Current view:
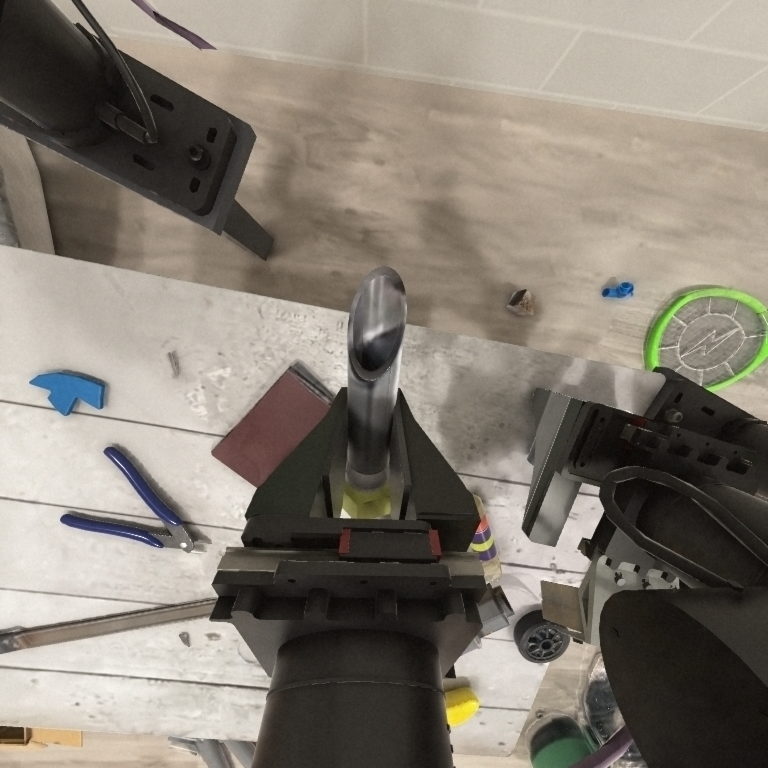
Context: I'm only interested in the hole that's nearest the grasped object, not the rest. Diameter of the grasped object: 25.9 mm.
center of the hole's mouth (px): (367, 469)
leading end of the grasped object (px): (368, 457)
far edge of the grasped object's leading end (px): (369, 442)
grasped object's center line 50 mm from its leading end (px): (372, 393)
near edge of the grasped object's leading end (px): (367, 475)
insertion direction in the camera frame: [-0.08, 0.71, 0.70]
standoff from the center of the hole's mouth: 16.0 mm
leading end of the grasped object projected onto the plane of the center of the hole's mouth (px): (367, 470)
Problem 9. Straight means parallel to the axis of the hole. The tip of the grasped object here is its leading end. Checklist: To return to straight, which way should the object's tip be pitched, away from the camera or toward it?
The tip should be pitched 11.4° away from the camera.
